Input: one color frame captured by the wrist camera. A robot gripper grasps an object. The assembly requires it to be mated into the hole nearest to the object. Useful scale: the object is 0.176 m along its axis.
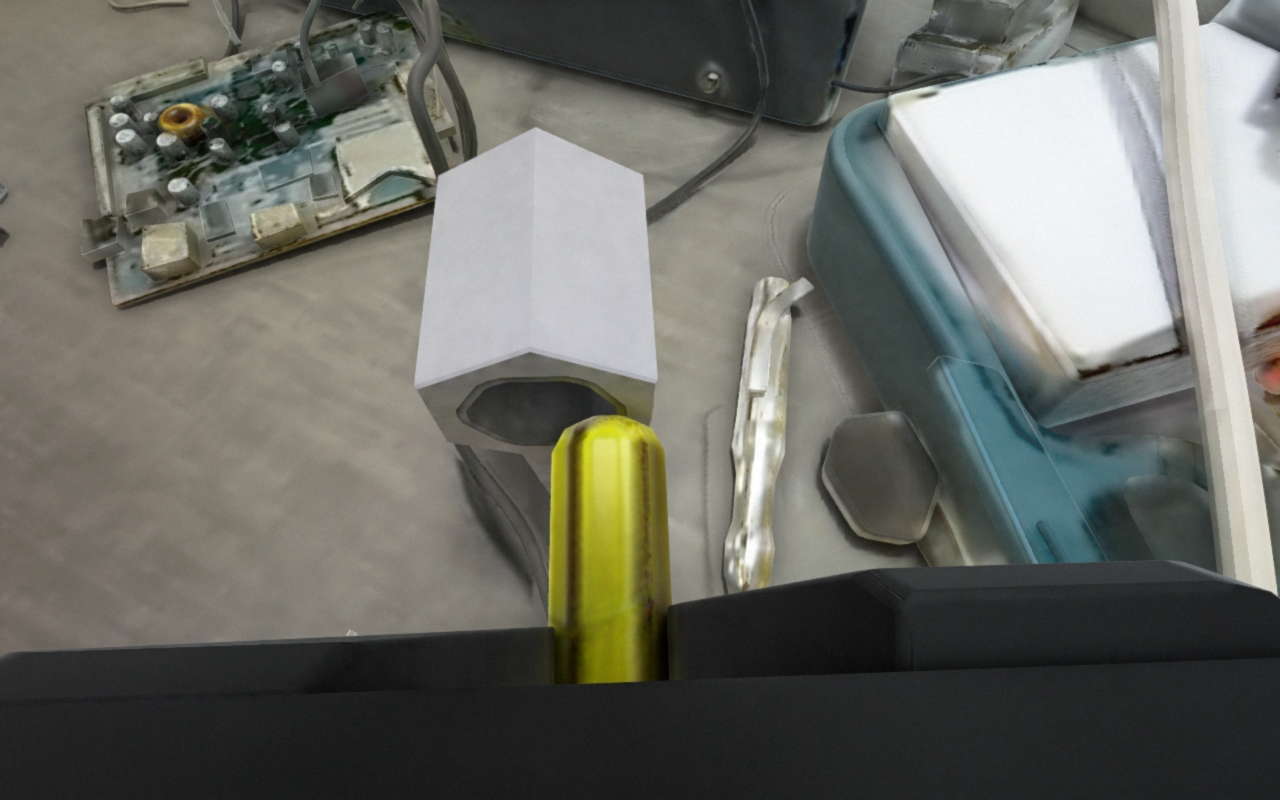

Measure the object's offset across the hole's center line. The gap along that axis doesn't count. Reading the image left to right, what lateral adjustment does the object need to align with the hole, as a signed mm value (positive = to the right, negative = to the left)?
-11 mm
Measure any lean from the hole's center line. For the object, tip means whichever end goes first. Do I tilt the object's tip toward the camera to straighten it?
No.
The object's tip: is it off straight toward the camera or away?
Toward, by 13°.
